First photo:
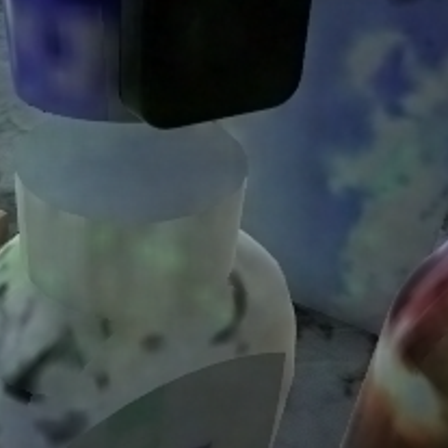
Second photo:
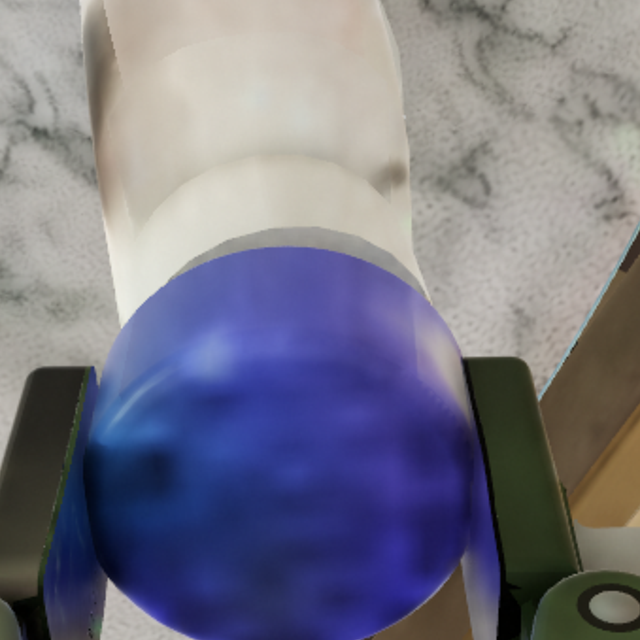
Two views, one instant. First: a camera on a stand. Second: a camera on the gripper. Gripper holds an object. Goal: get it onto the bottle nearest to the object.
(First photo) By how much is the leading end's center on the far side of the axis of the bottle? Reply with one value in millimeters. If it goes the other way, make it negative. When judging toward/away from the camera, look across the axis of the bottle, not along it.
+3

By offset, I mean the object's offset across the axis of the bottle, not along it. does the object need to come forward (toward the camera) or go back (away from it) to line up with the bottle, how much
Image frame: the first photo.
forward, 3 mm

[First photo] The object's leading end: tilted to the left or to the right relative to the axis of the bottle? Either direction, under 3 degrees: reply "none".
Right

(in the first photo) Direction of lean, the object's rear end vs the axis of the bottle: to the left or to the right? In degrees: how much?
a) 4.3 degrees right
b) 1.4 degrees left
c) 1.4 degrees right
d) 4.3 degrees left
d

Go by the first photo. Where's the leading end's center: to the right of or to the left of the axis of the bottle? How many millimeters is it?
2 mm right

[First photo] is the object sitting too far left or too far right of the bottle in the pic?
too far right

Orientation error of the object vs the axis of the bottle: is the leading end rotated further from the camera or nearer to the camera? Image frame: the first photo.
Nearer

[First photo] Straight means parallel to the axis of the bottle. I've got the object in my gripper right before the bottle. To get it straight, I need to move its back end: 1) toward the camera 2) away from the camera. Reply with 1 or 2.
1
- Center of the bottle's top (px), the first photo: (129, 154)
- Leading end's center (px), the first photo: (146, 73)
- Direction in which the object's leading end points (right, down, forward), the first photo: [0.08, 0.87, 0.49]
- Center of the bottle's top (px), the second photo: (284, 369)
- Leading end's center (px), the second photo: (284, 410)
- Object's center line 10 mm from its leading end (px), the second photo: (283, 468)
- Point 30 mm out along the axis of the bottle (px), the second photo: (324, 538)
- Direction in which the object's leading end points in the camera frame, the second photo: [-0.02, -0.59, 0.81]
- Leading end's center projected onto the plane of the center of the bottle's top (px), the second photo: (269, 347)
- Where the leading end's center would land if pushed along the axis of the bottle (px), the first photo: (142, 145)
